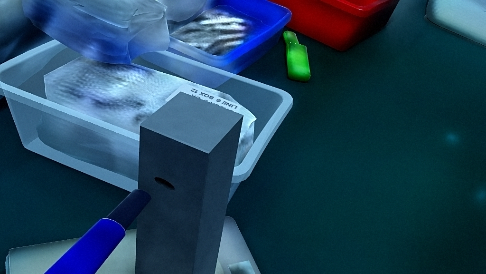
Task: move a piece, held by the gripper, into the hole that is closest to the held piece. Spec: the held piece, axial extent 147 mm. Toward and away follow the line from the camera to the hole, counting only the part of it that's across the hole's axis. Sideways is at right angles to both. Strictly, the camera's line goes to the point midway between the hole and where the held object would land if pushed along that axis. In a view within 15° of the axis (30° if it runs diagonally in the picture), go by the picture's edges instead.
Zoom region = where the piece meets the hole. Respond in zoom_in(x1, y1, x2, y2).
zoom_in(90, 110, 230, 250)
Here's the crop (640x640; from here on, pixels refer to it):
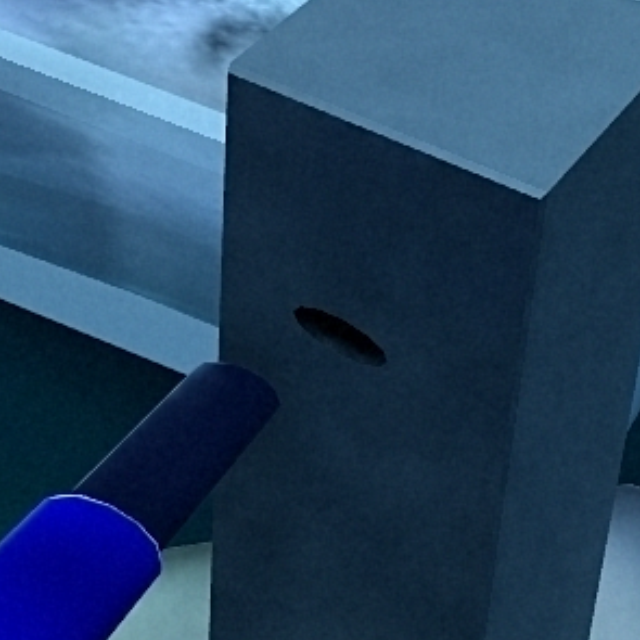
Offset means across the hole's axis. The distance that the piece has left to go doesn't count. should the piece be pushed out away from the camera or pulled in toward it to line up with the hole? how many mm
pushed out away from the camera, 2.1 mm
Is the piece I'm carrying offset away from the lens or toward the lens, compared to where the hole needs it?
It's offset toward the lens.
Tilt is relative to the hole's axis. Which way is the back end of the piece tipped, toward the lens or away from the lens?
Toward the lens
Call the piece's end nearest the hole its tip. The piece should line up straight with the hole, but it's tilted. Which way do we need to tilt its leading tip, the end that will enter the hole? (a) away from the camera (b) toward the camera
b
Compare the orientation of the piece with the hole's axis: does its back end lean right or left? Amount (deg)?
2° right
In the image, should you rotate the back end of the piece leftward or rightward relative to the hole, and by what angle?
Leftward, 2°
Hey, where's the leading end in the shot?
(252, 370)
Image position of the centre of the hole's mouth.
(340, 336)
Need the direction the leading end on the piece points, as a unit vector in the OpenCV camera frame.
[0.33, -0.46, 0.83]
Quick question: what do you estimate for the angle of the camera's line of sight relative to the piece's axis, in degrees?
46
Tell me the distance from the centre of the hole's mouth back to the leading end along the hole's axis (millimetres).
10.2
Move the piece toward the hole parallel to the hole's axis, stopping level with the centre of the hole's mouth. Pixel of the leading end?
(325, 297)
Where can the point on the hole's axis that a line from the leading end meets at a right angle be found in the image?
(268, 410)
